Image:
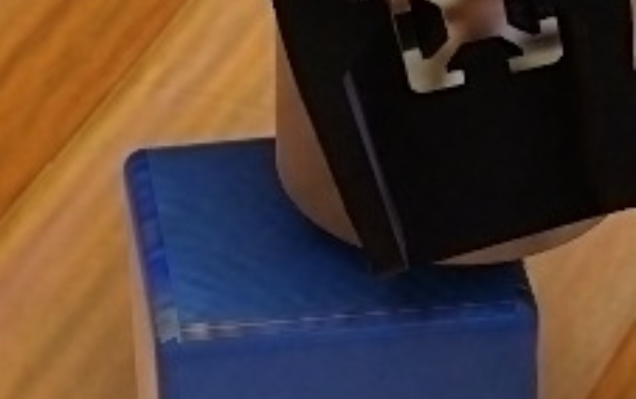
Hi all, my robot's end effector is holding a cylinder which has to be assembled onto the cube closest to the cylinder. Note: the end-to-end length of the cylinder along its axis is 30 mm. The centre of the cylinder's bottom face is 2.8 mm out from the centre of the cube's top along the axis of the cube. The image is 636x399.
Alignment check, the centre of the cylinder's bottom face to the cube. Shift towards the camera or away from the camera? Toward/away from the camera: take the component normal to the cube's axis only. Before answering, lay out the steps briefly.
Leading end at x=452, y=164, cube at x=322, y=220
Gap along the axis ≈ 2.8 mm
Pushed straight on, it lands at x=453, y=191
Its miss has a component of 26.5 px away from the camera
Scale that way ≈ 6.88 px/mm
Offset = 26.5 / 6.88 = 3.9 mm
=> towards

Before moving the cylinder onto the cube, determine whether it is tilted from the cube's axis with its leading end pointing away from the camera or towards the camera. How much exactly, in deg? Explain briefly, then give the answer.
Leading end at x=452, y=164
10 mm back along its center line: x=455, y=64
If it were straight, that would be at x=451, y=62
The difference has a component of 1.4 px towards the camera
At about 6.65 px/mm, that's 1.4 / 6.65 = 0.2 mm
Its top leans asin(0.2 / 10) = 1° that way, so its leading end points away from the camera
=> away, 1 degree

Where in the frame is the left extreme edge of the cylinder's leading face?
x=275, y=163

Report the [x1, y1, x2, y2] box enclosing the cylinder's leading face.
[275, 65, 632, 269]

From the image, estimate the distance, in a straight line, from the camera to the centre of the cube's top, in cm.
32.3 cm

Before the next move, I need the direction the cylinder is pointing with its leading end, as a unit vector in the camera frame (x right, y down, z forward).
[0.09, 0.82, 0.56]

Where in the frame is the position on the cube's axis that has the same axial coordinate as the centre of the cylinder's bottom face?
x=321, y=192

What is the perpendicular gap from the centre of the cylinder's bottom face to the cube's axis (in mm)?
11.4 mm

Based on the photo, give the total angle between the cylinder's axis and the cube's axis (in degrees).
2 degrees
